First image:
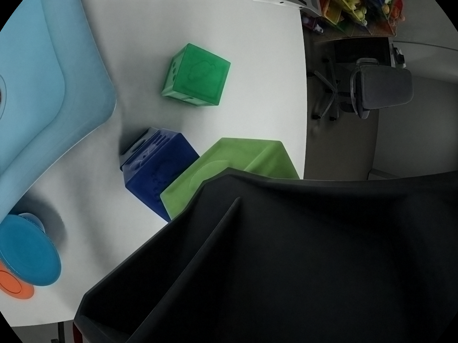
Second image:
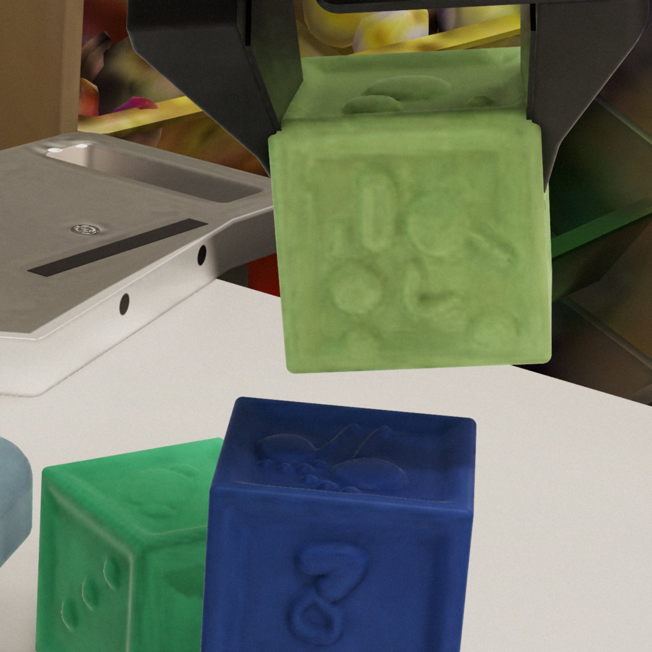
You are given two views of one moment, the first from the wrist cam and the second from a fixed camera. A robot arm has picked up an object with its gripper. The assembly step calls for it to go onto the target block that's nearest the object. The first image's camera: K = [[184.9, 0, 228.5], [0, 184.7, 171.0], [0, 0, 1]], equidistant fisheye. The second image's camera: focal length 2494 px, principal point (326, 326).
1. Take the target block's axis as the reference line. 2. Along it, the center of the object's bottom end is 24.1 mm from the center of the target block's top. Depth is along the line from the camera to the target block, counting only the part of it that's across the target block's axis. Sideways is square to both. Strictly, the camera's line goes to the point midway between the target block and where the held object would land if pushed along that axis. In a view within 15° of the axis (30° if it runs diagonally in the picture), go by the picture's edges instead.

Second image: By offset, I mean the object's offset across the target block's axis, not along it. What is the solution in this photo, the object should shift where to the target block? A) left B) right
A

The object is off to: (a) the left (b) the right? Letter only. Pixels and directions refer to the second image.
b

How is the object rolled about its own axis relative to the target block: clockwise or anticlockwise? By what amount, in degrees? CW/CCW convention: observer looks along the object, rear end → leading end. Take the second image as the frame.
clockwise, 1.4 deg

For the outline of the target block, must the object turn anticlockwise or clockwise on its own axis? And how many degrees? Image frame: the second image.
anticlockwise, 1.4 deg

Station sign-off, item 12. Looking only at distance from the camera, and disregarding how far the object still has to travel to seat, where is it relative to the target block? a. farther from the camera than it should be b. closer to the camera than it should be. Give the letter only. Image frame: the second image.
a

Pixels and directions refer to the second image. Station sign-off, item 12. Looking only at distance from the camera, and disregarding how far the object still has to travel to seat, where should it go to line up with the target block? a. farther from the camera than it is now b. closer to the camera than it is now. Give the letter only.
b

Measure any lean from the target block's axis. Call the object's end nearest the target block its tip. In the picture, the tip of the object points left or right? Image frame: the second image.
right

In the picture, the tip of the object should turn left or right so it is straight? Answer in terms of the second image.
left

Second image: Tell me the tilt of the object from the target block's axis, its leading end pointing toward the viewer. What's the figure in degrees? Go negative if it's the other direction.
-0.9

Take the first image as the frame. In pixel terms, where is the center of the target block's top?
(176, 184)

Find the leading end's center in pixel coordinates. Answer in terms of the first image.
(216, 193)

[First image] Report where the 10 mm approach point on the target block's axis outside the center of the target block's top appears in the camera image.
(181, 188)

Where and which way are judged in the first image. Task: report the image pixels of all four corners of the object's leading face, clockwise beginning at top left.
(158, 194), (222, 135), (261, 191), (211, 242)

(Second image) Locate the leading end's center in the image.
(424, 326)

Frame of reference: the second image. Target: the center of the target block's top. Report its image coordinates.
(348, 449)

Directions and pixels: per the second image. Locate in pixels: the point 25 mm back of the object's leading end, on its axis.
(418, 213)

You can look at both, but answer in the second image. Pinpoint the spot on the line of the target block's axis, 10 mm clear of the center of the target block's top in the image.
(352, 405)

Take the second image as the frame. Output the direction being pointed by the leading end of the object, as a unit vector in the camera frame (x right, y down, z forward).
[0.07, 0.94, 0.33]

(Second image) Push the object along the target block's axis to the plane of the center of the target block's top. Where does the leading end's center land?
(415, 431)

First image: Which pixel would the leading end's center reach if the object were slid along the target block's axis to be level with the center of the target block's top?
(200, 182)

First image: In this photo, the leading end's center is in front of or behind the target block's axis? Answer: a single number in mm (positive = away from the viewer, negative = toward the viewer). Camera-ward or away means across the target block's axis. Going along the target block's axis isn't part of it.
15.0

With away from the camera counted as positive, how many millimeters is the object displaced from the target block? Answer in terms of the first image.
15.0 mm
